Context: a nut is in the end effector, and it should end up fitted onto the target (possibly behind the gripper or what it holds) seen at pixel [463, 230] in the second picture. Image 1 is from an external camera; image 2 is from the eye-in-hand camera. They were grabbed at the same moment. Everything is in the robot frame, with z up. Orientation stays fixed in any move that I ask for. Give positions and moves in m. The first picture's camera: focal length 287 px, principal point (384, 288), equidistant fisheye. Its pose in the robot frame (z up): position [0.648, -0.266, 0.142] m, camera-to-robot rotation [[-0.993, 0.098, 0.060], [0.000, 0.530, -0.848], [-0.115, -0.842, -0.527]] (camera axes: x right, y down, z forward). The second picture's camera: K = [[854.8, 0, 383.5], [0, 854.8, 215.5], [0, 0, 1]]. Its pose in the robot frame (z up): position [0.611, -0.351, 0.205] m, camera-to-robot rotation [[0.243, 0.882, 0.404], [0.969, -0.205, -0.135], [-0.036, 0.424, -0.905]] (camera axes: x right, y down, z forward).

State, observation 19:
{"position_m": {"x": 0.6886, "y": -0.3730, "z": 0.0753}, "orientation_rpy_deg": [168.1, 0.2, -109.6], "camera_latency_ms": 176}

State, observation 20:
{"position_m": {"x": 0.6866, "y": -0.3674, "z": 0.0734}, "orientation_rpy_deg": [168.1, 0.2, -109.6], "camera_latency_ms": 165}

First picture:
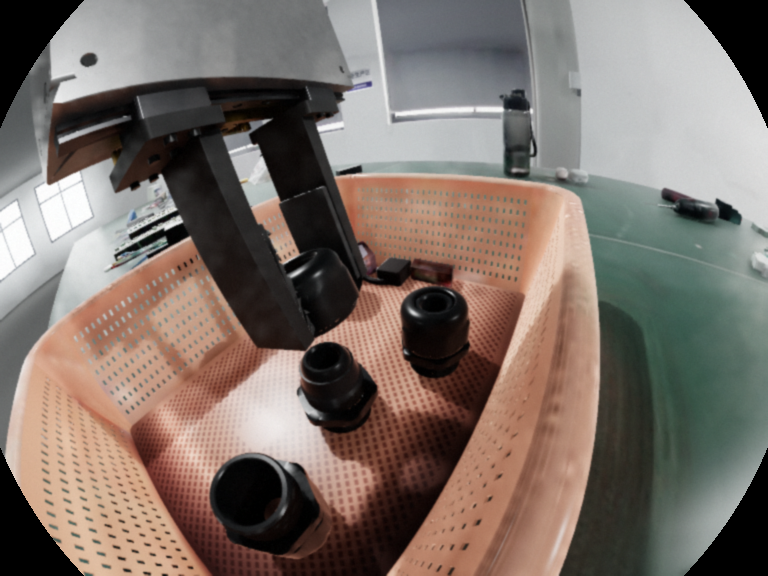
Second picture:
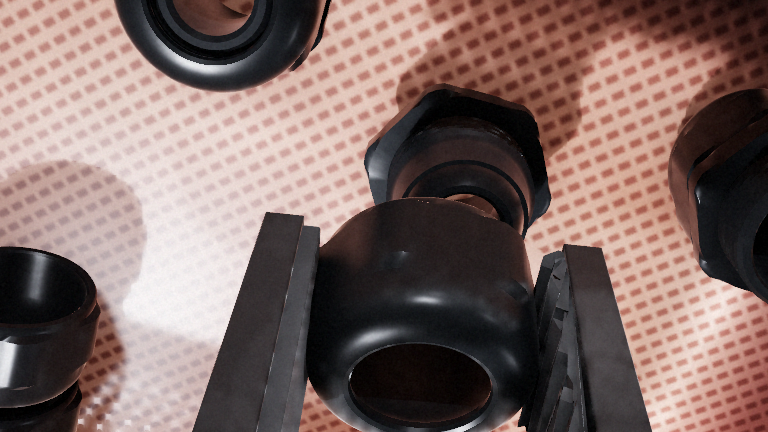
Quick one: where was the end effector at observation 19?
{"x": 0.6886, "y": -0.3730, "z": 0.0753}

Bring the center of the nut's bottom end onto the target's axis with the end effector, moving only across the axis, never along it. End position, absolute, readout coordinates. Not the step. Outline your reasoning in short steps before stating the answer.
Now at {"x": 0.6866, "y": -0.3674, "z": 0.0734}
Move by {"x": 0.0018, "y": 0.0077, "z": 0.0000}
x: 0.6866 + 0.0018 = 0.6884
y: -0.3674 + 0.0077 = -0.3597
z: 0.0734 + 0.0000 = 0.0734
So: {"x": 0.6884, "y": -0.3597, "z": 0.0734}
